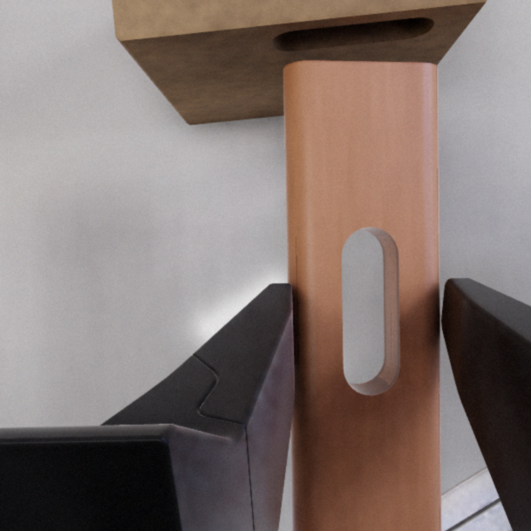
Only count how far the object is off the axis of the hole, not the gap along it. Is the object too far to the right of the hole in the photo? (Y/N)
Y

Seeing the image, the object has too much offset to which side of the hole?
The right

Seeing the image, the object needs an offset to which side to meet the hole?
The left

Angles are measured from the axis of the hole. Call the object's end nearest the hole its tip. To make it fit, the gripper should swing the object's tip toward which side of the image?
Left

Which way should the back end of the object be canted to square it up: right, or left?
It should be canted right.
